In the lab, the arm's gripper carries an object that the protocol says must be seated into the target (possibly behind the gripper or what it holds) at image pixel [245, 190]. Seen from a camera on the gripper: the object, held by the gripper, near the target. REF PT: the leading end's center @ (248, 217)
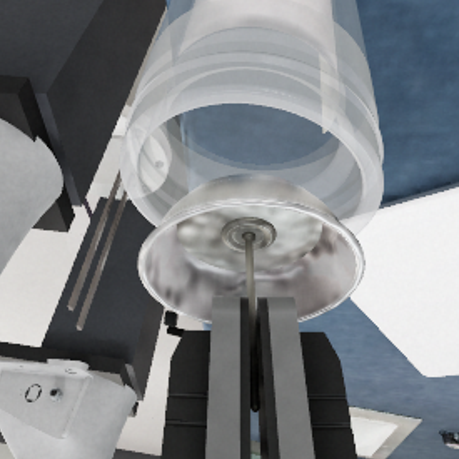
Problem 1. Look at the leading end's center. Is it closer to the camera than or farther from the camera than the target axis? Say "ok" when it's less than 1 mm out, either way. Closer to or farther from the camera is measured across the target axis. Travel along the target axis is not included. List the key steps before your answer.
Leading end at (248, 217), target at (245, 190)
Gap along the axis ≈ 4.8 mm
Pushed straight in, it lands at (249, 200)
Its miss has a component of 9.4 px farther from the camera
Scale that way ≈ 2.67 px/mm
Offset = 9.4 / 2.67 = 3.5 mm
Final answer: farther
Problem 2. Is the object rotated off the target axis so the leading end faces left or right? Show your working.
Leading end at (248, 217)
30 mm back along its center line: (252, 346)
If it were straight, that would be at (233, 347)
The difference has a component of 19.4 px right
At about 5.37 px/mm, that's 19.4 / 5.37 = 3.6 mm
Its rear end leans asin(3.6 / 30) = 7° that way, so its leading end points left
Final answer: left
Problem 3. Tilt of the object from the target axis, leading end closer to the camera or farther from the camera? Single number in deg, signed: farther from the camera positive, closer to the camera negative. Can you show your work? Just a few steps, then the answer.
If it were straight, the object would be seen about 54° from end-on
It's seen about 52° from end-on
Its rear end leans 54 - 52 = 2° closer to the camera, so its leading end points farther from the camera
Final answer: 2
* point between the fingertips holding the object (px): (253, 355)
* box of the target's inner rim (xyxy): [135, 104, 364, 255]
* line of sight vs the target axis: 51 deg
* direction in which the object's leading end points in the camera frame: [0.03, -0.64, 0.77]
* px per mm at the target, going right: 4.3
